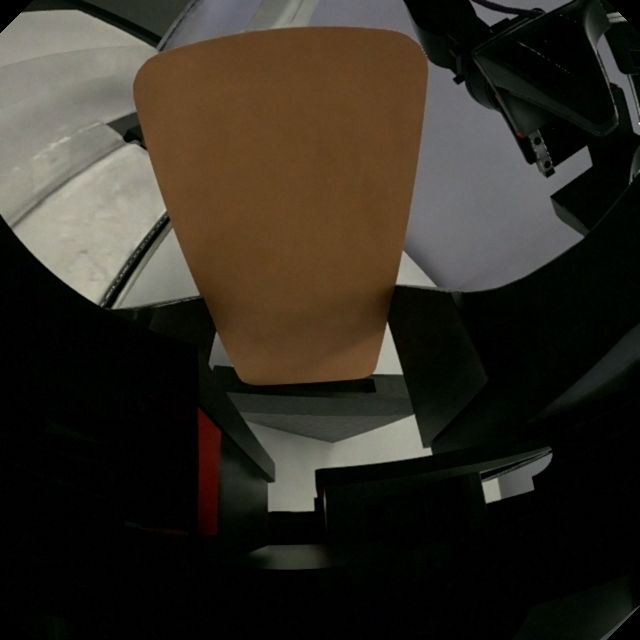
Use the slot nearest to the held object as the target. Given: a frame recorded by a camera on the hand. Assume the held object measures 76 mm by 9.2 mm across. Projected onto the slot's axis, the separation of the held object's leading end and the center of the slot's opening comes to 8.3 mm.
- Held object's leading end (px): (307, 376)
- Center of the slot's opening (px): (313, 383)
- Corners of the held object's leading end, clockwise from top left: (252, 372), (362, 365), (365, 378), (251, 385)
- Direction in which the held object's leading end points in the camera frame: [0.03, 0.64, 0.77]
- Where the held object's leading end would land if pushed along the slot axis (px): (306, 384)
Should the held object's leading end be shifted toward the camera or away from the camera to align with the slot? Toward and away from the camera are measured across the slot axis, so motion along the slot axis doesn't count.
Away
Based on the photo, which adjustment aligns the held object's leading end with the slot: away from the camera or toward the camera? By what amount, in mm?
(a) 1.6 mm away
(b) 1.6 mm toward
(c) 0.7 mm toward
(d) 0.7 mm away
a
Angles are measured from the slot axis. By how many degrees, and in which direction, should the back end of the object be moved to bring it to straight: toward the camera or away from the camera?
10°, away from the camera
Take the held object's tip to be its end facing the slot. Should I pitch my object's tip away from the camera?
No.
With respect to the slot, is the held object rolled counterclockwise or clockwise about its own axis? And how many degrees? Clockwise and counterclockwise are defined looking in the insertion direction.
Counterclockwise, 1°
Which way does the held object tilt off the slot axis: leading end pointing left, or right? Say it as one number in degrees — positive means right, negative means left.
8
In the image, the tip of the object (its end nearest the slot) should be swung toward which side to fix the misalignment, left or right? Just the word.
left
